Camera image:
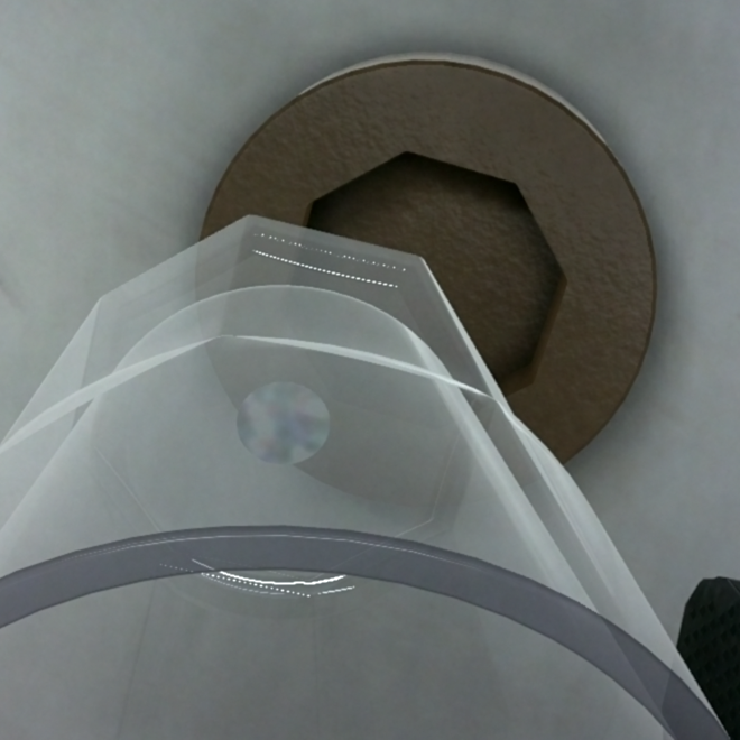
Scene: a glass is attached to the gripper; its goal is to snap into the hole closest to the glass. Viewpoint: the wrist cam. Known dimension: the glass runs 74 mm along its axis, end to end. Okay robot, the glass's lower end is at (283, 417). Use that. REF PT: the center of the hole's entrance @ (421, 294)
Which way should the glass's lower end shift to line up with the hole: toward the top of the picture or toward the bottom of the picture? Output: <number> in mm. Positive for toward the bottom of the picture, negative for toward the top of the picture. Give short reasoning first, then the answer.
Leading end at (283, 417), hole at (421, 294)
Gap along the axis ≈ 93.1 mm
Pushed straight in, it lands at (358, 244)
Its miss has a component of 48.9 px toward the top of the picture
Scale that way ≈ 5.31 px/mm
Offset = 48.9 / 5.31 = 9.2 mm
=> 9.2
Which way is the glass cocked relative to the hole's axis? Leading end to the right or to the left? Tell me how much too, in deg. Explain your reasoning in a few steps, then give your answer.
Leading end at (283, 417)
50 mm back along its center line: (274, 714)
If it were straight, that would be at (188, 637)
The difference has a component of 82.3 px to the right
At about 12.58 px/mm, that's 82.3 / 12.58 = 6.5 mm
Its tail end leans asin(6.5 / 50) = 7° that way, so its leading end points to the left
=> 7° left
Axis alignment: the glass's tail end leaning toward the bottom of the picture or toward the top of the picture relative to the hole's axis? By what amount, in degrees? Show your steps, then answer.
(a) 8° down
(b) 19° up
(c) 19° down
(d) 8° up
Leading end at (283, 417)
50 mm back along its center line: (274, 714)
If it were straight, that would be at (188, 637)
The difference has a component of 78.6 px toward the bottom of the picture
At about 11.35 px/mm, that's 78.6 / 11.35 = 6.9 mm
Its tail end leans asin(6.9 / 50) = 8° that way, so its leading end points toward the top of the picture
=> a
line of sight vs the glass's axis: 28°
